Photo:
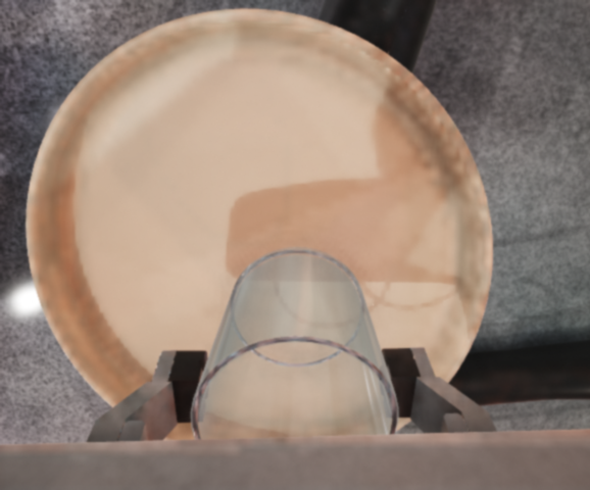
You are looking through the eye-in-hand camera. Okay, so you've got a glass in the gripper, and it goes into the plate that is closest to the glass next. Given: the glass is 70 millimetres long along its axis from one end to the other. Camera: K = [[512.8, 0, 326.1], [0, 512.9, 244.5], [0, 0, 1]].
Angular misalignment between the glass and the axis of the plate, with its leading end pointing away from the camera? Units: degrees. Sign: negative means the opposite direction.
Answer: -10

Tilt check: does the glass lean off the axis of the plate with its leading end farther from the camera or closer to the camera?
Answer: Closer

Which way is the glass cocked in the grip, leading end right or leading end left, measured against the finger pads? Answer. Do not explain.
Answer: Right

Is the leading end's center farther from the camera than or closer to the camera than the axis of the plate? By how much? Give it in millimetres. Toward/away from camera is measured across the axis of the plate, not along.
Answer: 15.1 mm farther

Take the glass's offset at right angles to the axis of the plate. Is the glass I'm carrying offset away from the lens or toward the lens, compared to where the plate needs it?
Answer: It's offset away from the lens.

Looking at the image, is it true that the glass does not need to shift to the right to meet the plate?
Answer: Yes

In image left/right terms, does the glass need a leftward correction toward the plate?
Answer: Yes
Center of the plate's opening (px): (265, 264)
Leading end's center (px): (297, 305)
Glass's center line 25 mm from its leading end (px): (297, 338)
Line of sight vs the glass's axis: 30°
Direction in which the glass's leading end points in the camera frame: [-0.04, -0.40, 0.92]
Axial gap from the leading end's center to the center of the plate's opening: 5.1 mm
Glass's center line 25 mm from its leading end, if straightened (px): (297, 328)
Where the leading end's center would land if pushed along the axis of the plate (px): (297, 301)
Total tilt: 10°
